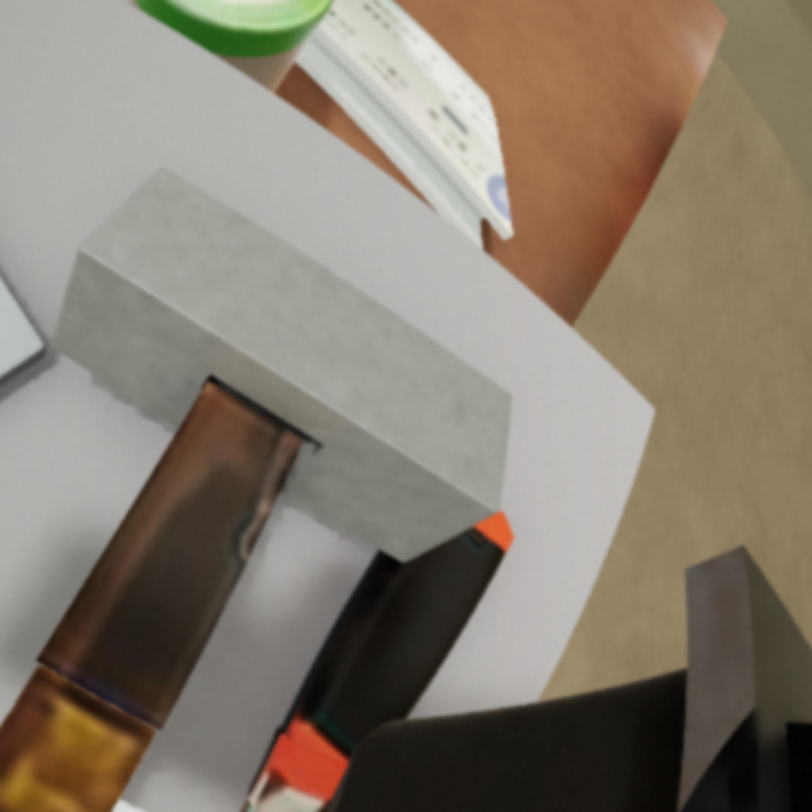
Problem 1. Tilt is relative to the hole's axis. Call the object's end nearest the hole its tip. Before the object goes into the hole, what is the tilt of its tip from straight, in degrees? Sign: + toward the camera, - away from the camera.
+5°
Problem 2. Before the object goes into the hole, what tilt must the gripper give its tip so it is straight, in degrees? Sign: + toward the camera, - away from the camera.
-5°
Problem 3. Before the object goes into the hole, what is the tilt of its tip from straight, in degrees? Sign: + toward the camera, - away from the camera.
+5°
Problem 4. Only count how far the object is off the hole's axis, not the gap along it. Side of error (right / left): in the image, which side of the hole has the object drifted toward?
Left
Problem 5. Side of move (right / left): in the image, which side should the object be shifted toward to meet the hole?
Right
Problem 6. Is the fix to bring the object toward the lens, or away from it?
Away from the lens, 1.6 mm.
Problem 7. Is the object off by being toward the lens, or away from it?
Toward the lens, 1.6 mm.
